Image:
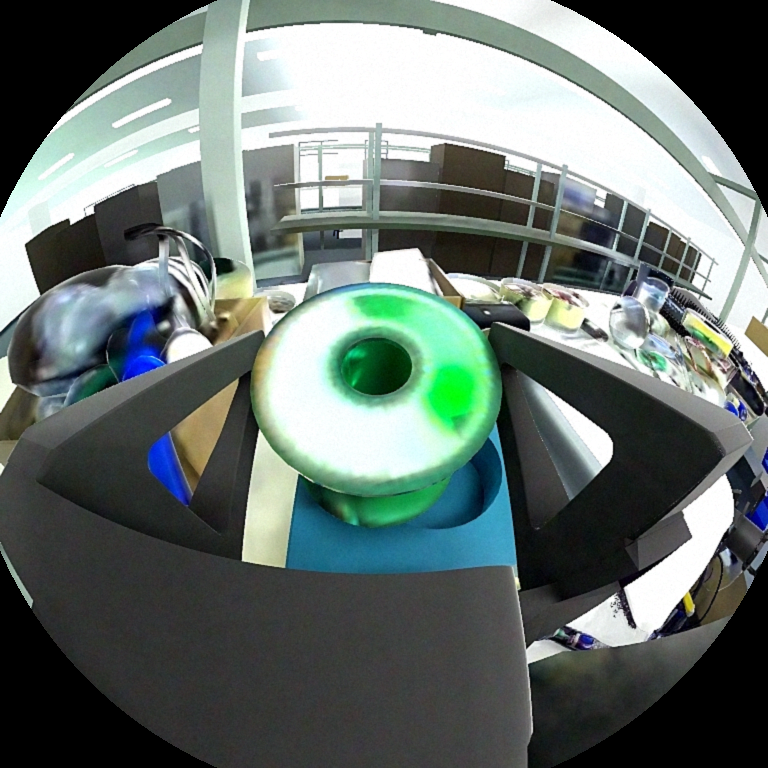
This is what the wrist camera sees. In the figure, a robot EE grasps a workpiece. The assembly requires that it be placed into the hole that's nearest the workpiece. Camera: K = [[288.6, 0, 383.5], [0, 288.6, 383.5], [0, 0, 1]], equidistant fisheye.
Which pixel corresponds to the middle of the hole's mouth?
(433, 460)
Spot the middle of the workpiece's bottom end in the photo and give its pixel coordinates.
(375, 448)
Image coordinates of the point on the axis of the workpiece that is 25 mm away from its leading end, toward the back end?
(375, 428)
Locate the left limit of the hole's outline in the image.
(361, 448)
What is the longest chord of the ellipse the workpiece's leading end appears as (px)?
156
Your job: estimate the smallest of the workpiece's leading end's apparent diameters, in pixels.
145
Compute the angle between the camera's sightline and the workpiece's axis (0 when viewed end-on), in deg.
20
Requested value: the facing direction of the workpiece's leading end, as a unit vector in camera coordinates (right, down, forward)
[-0.03, 0.54, 0.84]
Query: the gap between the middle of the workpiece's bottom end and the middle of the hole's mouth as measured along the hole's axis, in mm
13.0
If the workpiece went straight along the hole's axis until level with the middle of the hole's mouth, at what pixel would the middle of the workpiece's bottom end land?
(375, 462)
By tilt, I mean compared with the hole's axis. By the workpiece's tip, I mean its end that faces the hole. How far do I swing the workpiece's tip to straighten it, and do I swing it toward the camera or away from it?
16°, toward the camera
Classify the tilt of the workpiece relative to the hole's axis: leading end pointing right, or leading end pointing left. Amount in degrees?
3 degrees left
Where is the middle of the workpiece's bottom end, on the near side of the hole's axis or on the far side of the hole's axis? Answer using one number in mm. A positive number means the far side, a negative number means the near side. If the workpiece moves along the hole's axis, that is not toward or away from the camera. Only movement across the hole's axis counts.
-7.2
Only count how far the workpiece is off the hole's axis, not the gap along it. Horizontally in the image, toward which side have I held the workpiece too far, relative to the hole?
The left.
